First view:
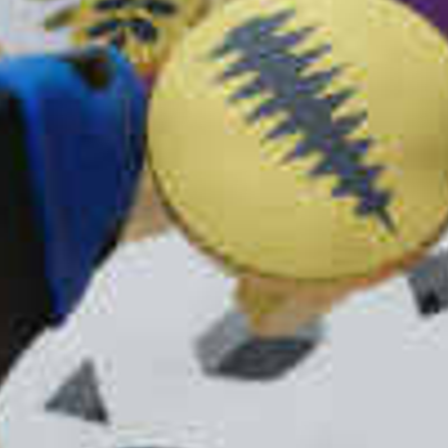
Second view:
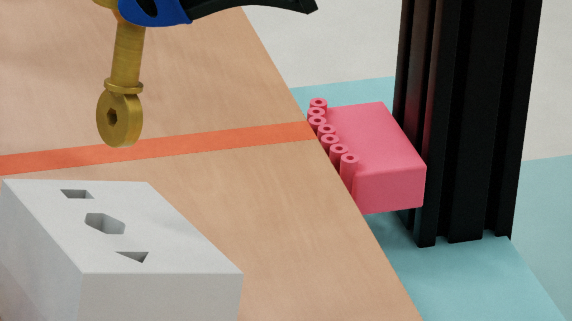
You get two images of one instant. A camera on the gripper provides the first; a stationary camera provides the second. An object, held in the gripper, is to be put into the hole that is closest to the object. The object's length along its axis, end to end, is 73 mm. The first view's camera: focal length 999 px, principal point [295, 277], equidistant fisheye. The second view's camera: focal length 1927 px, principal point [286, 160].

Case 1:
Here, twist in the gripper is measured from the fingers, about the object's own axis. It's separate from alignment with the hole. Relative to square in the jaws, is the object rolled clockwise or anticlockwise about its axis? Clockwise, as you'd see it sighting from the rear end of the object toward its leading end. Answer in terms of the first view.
Anticlockwise
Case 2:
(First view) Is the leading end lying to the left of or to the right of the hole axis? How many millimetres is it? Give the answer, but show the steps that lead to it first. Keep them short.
Leading end at [312, 296], hole at [260, 339]
Gap along the axis ≈ 34.2 mm
Pushed straight in, it lands at [309, 341]
Its miss has a component of 48.8 px to the right
Scale that way ≈ 4.58 px/mm
Offset = 48.8 / 4.58 = 10.7 mm
=> Right, 10.7 mm
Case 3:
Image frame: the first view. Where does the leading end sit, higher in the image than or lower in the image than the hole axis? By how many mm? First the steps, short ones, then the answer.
Leading end at [312, 296], hole at [260, 339]
Gap along the axis ≈ 34.2 mm
Pushed straight in, it lands at [309, 341]
Its miss has a component of 1.9 px toward the bottom of the picture
Scale that way ≈ 4.44 px/mm
Offset = 1.9 / 4.44 = 0.4 mm
=> Lower, 0.4 mm
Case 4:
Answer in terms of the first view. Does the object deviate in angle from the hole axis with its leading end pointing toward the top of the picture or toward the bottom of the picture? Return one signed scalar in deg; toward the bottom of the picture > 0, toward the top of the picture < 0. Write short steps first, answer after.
Leading end at [312, 296]
50 mm back along its center line: [313, 194]
If it were straight, that would be at [317, 194]
The difference has a component of 0.2 px toward the top of the picture
At about 6.69 px/mm, that's 0.2 / 6.69 = 0.0 mm
Its rear end leans asin(0.0 / 50) = 0° that way
=> 0
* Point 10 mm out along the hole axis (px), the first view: [259, 327]
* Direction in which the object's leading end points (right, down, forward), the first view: [0.01, 0.30, 0.95]
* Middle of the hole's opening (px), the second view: [104, 223]
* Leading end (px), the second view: [115, 146]
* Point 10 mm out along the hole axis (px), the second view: [107, 202]
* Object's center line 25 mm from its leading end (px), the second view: [122, 93]
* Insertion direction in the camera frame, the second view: [-0.15, 0.95, 0.27]
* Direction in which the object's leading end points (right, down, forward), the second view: [-0.15, 0.95, 0.28]
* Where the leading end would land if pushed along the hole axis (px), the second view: [105, 216]
